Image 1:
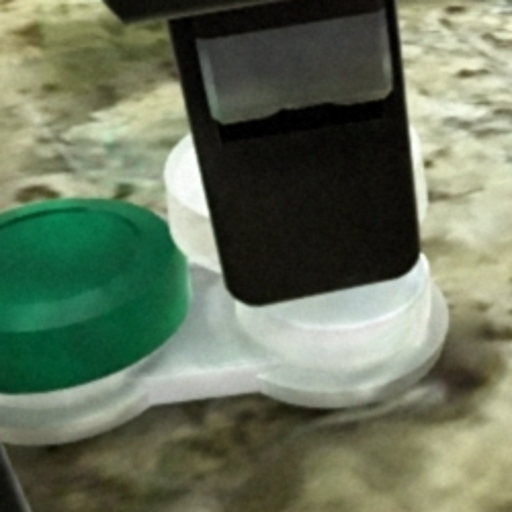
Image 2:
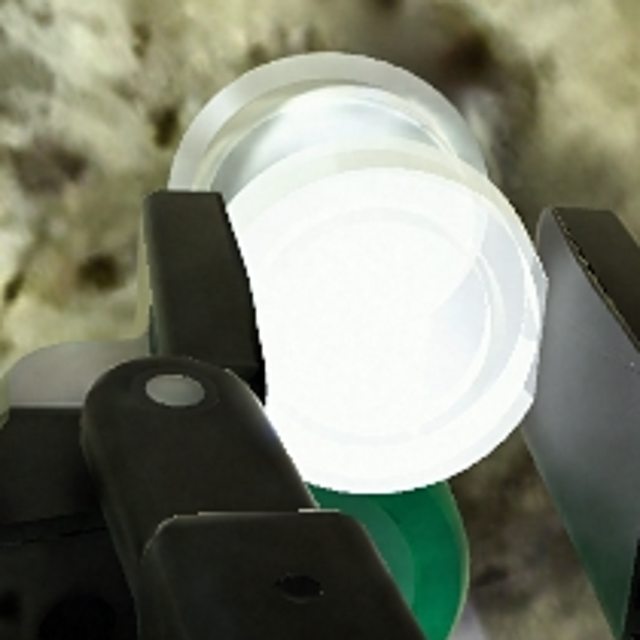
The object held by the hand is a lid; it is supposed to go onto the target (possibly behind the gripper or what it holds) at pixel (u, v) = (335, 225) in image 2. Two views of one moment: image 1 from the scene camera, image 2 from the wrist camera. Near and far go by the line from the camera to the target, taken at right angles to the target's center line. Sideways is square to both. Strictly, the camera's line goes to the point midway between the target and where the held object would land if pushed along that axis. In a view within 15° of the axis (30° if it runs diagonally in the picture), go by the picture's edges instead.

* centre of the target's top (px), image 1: (331, 268)
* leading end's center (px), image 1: (299, 206)
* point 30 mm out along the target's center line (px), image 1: (325, 57)
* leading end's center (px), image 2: (365, 302)
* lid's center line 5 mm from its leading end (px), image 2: (373, 324)
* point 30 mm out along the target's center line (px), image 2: (375, 331)
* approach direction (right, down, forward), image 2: [0.04, -0.22, 0.98]
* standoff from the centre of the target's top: 11.0 mm
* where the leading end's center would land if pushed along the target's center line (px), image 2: (351, 265)
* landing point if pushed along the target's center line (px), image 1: (302, 279)
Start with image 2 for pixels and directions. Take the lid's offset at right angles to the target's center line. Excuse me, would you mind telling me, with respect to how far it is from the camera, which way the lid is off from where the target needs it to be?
Too far from the camera
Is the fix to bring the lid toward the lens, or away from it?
Toward the lens, 4.4 mm.
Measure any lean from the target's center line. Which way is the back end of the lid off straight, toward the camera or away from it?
Away from the camera, by 4°.
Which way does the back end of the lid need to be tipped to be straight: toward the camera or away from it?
The back end needs to be tipped toward the camera.
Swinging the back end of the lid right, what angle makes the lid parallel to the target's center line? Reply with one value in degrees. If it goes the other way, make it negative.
0
